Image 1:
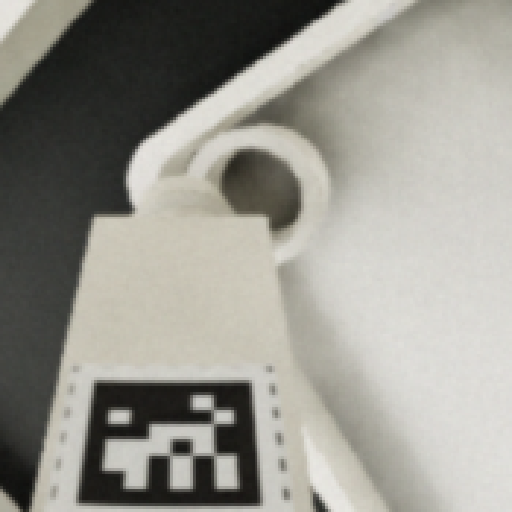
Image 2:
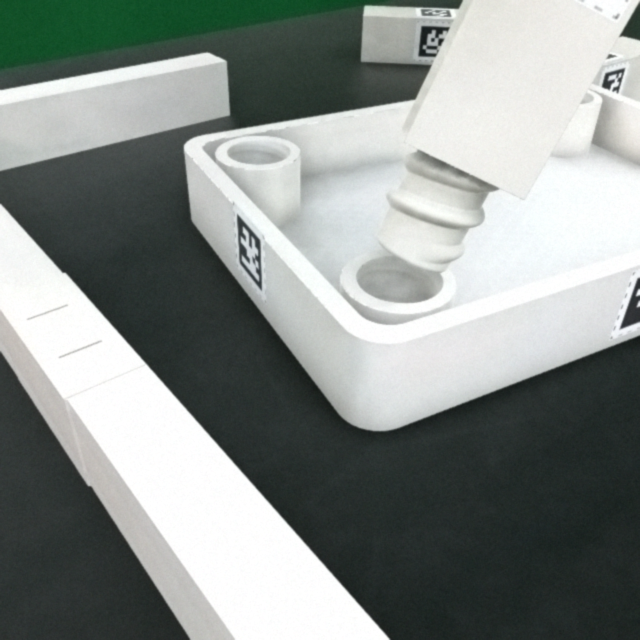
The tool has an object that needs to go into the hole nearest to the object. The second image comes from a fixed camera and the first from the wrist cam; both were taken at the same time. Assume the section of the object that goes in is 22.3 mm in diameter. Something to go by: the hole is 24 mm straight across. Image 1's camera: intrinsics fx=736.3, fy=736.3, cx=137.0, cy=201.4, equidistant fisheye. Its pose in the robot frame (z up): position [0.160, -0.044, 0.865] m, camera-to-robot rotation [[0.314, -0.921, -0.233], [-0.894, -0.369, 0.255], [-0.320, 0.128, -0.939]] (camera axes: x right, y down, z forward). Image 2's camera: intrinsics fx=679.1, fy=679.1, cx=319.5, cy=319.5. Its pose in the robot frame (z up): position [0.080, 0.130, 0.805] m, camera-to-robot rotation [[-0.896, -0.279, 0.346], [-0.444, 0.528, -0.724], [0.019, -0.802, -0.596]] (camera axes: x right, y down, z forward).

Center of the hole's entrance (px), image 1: x=250, y=201
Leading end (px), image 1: x=182, y=215
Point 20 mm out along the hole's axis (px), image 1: x=233, y=214
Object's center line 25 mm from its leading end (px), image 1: x=180, y=283
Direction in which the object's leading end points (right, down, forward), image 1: [0.06, -0.48, 0.87]
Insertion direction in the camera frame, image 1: [0.32, -0.13, 0.94]
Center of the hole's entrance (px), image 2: x=399, y=278
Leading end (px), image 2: x=409, y=254
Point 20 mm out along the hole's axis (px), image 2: x=406, y=215
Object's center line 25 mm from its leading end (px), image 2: x=456, y=164
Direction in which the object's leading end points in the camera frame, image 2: [-0.41, 0.83, 0.38]
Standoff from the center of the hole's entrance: 15.2 mm
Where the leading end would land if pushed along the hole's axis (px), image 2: x=404, y=303
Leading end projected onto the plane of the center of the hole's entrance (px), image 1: x=199, y=205

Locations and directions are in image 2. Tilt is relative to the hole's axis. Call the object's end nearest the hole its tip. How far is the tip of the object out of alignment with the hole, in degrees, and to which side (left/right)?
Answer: 21 degrees, left

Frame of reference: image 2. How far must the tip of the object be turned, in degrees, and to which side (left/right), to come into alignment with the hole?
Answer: 21 degrees, right

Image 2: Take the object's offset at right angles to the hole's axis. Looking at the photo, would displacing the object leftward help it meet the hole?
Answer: Yes

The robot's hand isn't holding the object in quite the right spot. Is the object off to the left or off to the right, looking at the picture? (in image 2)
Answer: It's off to the right.

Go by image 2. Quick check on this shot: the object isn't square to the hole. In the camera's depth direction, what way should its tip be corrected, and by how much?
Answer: Away from the camera, 16°

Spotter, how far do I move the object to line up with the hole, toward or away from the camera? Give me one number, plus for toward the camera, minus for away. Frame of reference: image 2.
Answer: -12.0 mm

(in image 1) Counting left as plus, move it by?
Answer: -12.1 mm
